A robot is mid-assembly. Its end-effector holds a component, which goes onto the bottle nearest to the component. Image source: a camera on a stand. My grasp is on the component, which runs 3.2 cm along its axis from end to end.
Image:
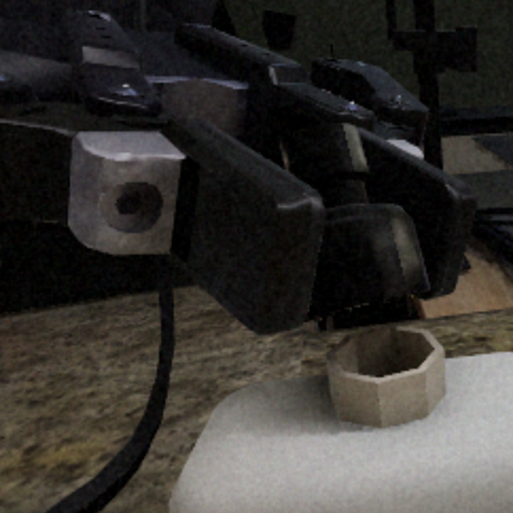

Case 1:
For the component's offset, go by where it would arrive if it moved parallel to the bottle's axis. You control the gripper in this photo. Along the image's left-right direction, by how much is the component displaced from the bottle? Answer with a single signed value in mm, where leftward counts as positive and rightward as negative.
+2.9 mm
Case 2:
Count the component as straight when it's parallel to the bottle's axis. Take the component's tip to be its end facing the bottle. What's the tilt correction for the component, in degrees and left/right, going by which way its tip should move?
8° left
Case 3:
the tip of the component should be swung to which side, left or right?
left
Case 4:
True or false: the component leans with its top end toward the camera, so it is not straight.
False
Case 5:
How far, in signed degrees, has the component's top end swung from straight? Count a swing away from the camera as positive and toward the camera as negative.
+23°
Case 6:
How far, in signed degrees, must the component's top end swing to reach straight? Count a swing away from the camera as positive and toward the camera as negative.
-23°
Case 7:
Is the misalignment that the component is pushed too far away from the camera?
Yes
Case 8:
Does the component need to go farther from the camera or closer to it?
Closer to the camera, by 2.3 mm.
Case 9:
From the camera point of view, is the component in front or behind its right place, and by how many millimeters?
Behind, 2.3 mm
